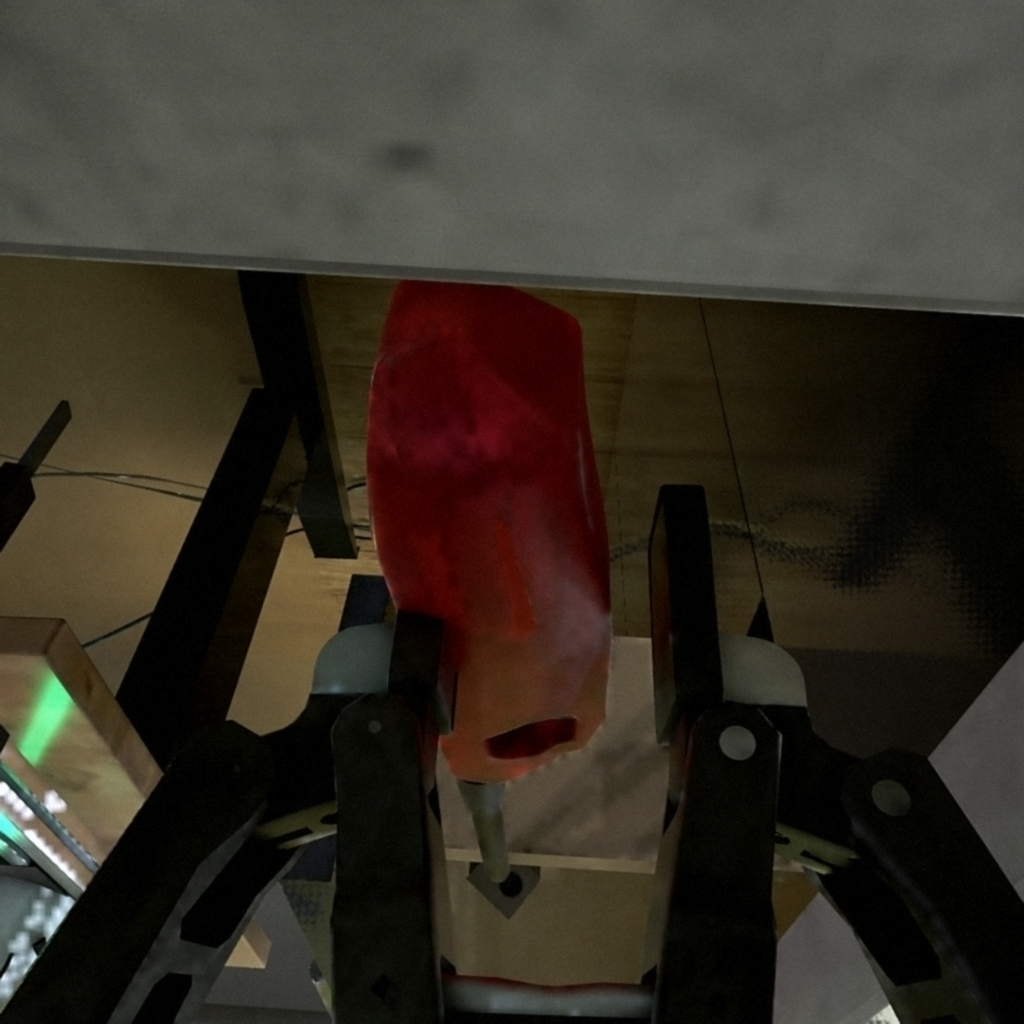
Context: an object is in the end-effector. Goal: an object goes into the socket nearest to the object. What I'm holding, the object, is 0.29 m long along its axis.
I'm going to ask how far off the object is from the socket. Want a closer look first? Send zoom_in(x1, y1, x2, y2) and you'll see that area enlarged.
zoom_in(450, 830, 550, 930)
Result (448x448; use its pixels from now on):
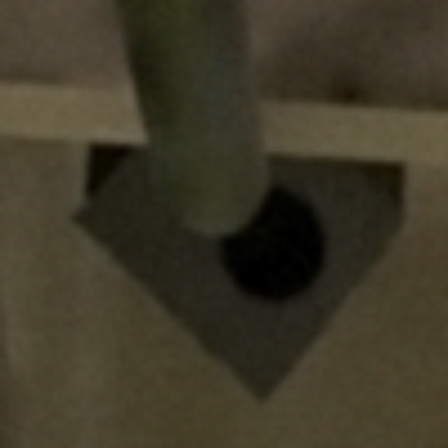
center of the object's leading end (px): (212, 176)
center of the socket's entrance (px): (271, 241)
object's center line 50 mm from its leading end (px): (192, 39)
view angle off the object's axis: 12 deg
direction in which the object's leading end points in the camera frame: [0.02, 0.58, 0.82]
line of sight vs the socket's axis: 2 deg
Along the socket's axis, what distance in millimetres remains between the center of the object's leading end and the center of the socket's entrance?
Unclear when looking along the axis: roughly 138 to 190 mm. A side view would settle it.
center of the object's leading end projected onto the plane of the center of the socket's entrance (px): (231, 247)
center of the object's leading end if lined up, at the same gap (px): (270, 167)
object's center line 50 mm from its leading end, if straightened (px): (202, 138)
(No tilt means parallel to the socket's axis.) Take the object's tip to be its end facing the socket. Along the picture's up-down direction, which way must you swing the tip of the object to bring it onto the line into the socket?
Upward
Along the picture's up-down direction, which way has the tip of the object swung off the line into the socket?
Downward
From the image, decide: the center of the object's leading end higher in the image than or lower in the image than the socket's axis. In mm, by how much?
lower, 0.7 mm
